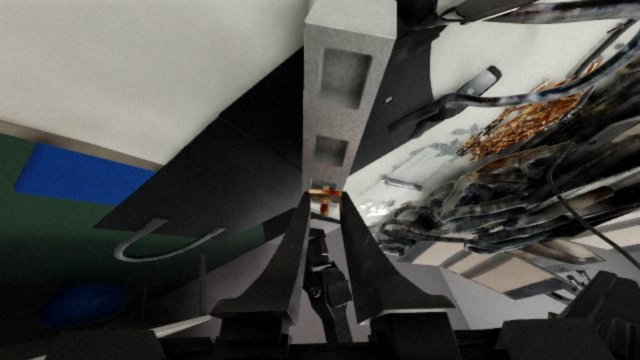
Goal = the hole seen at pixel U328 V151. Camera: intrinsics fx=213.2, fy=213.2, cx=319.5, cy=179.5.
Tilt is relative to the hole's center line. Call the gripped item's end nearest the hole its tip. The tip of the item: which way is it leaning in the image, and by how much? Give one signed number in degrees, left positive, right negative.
8°
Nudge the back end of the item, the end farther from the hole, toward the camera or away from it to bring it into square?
Toward the camera
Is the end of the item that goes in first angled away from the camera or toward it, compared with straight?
toward
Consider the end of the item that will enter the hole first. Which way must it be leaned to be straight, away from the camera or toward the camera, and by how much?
Away from the camera, 15°
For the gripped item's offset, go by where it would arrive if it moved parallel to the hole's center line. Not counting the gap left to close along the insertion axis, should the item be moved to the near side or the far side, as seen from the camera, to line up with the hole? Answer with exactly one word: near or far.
near
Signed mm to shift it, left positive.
3 mm
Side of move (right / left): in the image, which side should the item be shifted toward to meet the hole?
Left
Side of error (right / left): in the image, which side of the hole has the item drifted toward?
Right
